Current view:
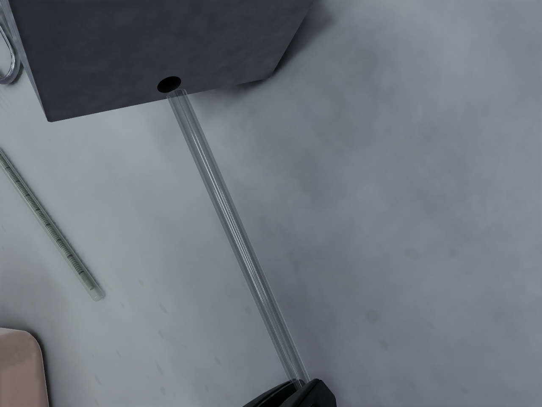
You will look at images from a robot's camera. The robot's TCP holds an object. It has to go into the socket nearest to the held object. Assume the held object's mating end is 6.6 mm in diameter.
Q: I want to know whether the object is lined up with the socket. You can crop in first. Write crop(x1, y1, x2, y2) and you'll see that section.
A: crop(120, 50, 250, 180)
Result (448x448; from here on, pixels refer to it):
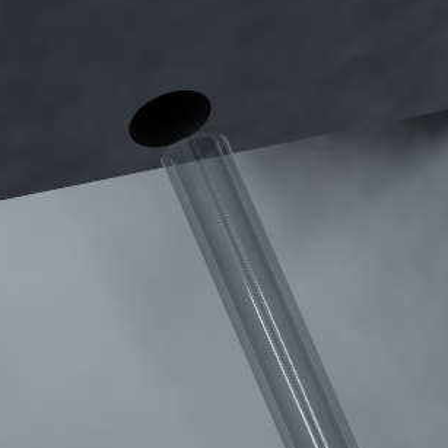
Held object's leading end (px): (193, 150)
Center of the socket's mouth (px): (170, 119)
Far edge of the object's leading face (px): (200, 162)
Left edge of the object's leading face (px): (161, 162)
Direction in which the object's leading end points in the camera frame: [-0.40, -0.92, 0.02]
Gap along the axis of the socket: 2.7 mm
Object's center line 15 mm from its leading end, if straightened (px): (261, 281)
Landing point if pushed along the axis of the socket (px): (182, 126)

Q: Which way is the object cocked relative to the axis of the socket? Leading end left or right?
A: Right

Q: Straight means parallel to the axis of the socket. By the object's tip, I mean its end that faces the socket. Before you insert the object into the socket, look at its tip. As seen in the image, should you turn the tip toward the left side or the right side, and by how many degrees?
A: The left side, 3.8 degrees

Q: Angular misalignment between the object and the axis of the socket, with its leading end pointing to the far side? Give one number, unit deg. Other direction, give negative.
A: -7.8

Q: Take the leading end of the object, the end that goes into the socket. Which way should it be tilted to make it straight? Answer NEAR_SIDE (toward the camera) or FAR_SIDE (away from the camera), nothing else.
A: FAR_SIDE

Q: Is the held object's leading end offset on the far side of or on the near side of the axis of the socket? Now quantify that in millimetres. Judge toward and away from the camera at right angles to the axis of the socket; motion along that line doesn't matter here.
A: 1.9 mm to the far side

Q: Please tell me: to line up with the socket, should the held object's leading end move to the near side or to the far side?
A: Near side

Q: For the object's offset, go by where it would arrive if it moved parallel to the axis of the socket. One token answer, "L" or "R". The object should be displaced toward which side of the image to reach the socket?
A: L

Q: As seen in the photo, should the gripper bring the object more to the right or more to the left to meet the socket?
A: It should bring it more to the left.
